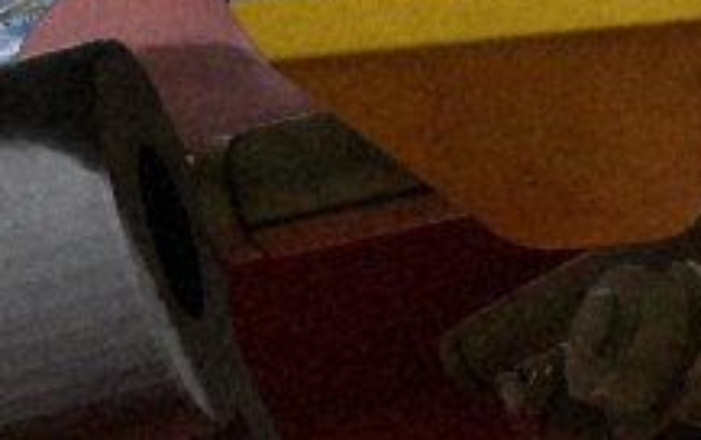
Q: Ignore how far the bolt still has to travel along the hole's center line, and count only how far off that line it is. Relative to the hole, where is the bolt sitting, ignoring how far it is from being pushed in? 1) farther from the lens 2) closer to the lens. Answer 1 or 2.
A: 1
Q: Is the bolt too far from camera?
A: Yes
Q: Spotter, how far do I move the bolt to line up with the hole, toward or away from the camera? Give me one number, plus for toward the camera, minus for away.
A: +4.1 mm
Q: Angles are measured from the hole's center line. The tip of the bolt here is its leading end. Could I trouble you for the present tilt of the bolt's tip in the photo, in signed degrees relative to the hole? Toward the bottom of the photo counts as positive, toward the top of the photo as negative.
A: -2.0°
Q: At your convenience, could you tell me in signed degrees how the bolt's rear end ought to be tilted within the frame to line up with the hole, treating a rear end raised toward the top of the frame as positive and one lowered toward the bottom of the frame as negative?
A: +2.0°
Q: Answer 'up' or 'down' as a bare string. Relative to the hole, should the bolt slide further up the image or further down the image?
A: down
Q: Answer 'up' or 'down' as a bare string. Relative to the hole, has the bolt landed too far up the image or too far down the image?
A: up
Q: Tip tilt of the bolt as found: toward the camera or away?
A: As found, the tip is tilted 11.3° away from the camera.
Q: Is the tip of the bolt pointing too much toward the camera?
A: No
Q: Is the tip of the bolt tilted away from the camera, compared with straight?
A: Yes
